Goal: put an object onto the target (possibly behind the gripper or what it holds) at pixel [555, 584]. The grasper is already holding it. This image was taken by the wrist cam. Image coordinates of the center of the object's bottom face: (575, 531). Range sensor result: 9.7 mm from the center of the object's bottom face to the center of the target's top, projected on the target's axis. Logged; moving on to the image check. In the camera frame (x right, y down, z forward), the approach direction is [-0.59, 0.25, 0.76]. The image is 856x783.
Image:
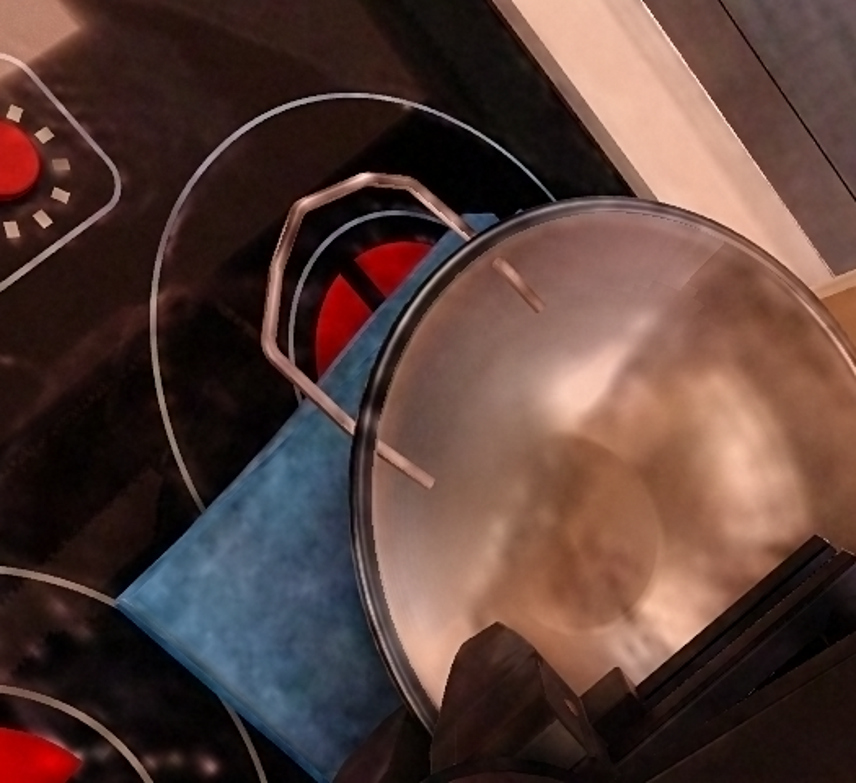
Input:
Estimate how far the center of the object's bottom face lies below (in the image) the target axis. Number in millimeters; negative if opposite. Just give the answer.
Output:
-8.1

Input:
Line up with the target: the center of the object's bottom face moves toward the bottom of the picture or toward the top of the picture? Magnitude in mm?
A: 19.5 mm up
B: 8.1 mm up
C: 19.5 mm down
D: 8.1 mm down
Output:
D

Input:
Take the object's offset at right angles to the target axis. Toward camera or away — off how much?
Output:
1.6 mm toward the camera.

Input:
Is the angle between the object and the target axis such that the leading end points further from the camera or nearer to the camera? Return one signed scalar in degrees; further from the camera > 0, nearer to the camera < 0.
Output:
13

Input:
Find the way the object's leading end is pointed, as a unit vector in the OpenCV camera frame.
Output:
[-0.41, 0.23, 0.88]

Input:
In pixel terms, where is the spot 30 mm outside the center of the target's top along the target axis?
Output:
(680, 561)

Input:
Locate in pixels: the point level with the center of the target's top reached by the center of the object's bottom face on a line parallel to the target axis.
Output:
(539, 540)

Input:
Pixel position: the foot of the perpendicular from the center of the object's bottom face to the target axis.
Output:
(592, 577)
